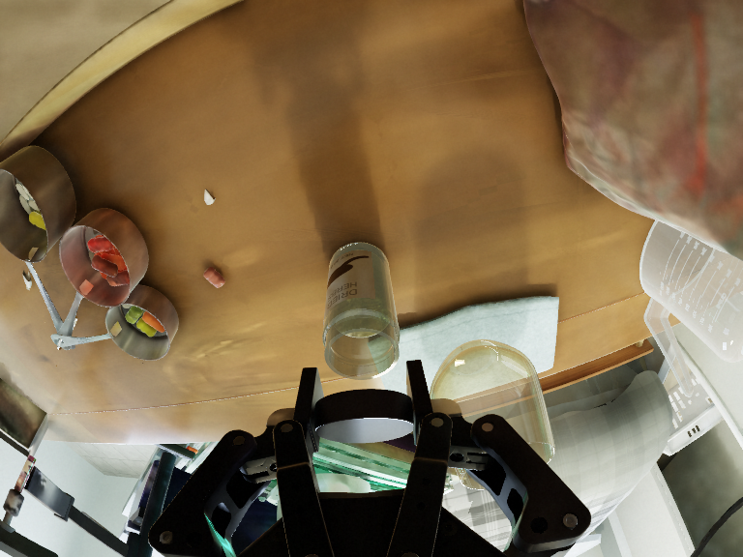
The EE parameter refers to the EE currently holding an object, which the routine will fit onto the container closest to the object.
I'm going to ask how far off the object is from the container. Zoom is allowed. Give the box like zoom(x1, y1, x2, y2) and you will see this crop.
zoom(260, 280, 470, 490)
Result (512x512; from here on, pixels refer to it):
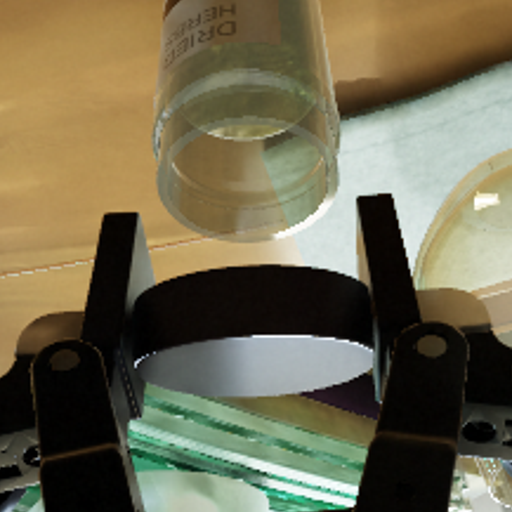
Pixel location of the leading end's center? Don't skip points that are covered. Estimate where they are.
[253, 308]
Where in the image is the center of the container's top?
[248, 184]
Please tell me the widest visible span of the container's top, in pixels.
181
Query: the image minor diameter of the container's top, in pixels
124
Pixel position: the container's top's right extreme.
[340, 180]
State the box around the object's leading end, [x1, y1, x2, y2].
[133, 263, 372, 342]
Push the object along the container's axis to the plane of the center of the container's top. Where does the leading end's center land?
[248, 184]
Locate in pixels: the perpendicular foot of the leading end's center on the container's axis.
[252, 308]
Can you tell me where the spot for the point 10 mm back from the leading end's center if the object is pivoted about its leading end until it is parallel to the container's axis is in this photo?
[254, 353]
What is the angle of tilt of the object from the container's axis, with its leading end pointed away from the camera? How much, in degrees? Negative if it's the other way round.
-16
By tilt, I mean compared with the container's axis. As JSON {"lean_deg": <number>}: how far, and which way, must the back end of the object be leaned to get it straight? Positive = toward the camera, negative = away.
{"lean_deg": 16}
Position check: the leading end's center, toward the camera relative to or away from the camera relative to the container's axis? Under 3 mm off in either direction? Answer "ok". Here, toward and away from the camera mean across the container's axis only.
ok
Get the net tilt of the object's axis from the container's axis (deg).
16
